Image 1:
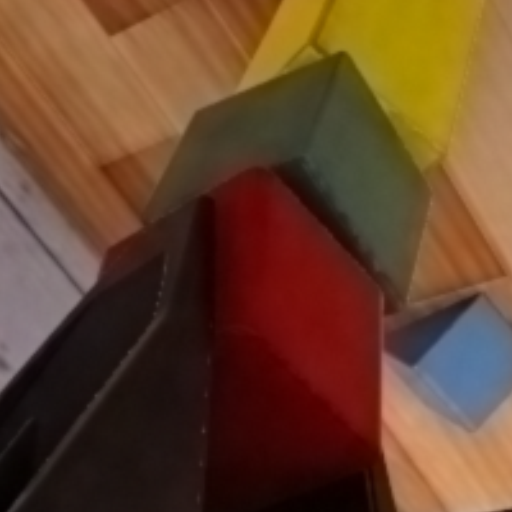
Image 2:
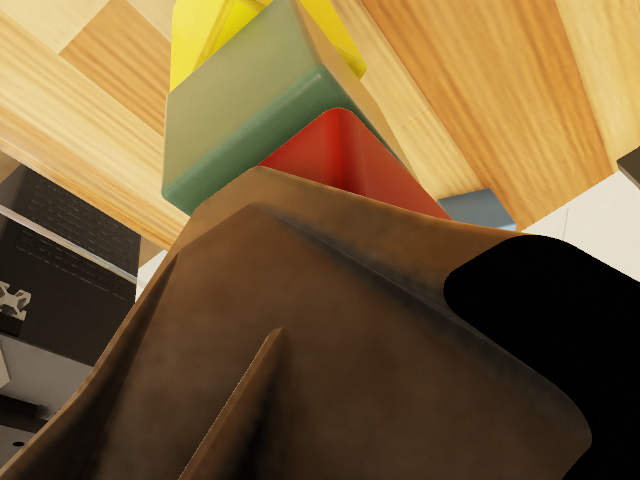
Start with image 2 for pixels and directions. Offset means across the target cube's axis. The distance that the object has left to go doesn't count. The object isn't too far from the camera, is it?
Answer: Yes, it is.
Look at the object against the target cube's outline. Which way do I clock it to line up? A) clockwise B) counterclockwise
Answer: A
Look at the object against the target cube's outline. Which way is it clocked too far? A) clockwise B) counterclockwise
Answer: B
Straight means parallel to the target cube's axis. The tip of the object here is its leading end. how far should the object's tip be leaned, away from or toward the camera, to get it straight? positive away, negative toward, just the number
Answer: -3°
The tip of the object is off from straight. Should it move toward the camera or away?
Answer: toward
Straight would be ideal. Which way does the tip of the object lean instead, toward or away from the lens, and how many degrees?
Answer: Away from the lens, 3°
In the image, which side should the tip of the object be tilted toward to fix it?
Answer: Left
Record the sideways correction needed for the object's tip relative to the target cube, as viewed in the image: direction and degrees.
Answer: Left, 10°
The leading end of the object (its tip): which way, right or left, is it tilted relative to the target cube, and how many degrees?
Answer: Right, 10°
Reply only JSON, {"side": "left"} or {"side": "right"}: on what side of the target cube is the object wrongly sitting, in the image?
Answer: {"side": "right"}
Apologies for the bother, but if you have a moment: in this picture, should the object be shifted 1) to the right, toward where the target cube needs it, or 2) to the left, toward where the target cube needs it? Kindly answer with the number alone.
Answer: 2
